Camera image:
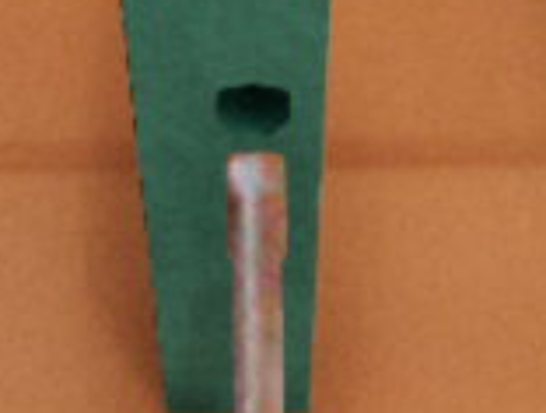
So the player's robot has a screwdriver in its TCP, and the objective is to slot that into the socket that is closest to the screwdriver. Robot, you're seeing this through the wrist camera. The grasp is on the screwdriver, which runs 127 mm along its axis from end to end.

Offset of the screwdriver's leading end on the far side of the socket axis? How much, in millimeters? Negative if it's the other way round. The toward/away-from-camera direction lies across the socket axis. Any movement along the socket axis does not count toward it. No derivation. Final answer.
-1.5
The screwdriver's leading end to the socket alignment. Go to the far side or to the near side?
Far side
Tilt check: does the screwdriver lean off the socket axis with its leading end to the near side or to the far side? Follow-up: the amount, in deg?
Near side, 8°
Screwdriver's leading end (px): (255, 159)
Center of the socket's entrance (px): (253, 112)
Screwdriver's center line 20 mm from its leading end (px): (258, 358)
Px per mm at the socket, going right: 10.7
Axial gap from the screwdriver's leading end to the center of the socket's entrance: 7.6 mm
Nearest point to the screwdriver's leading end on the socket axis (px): (253, 173)
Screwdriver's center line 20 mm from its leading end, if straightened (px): (255, 336)
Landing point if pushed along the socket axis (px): (255, 98)
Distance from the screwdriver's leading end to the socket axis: 1.6 mm
